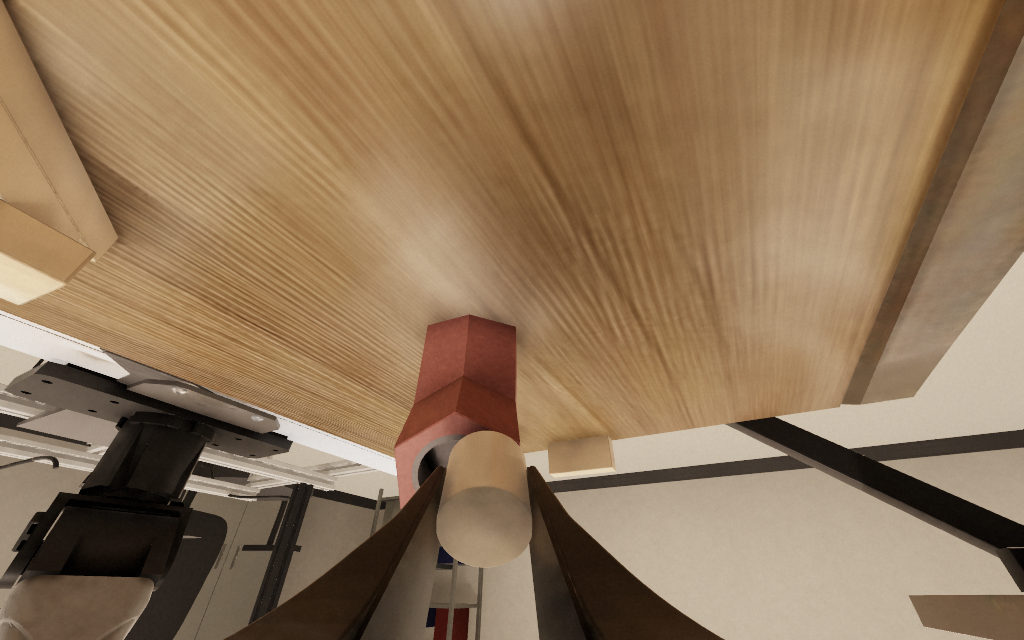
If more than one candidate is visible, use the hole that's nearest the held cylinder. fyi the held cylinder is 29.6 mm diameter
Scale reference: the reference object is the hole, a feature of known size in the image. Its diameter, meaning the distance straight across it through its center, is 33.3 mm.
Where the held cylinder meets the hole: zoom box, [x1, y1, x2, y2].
[380, 300, 630, 550]
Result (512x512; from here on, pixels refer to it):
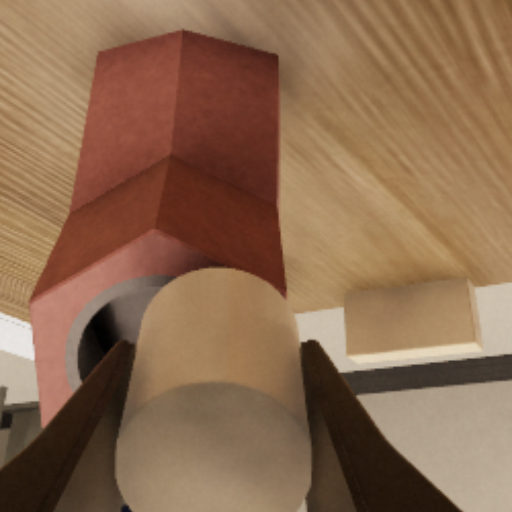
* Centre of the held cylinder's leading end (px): (220, 337)
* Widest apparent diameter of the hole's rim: 169 px
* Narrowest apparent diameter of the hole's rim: 147 px
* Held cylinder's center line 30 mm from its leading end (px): (213, 466)
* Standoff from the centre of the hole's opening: 7.2 mm
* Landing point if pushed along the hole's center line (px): (220, 314)
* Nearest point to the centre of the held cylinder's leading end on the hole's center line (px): (158, 387)
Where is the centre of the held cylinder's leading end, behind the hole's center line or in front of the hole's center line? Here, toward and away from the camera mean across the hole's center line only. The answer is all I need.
In front
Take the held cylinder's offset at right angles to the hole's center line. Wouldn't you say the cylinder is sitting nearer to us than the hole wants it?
Yes
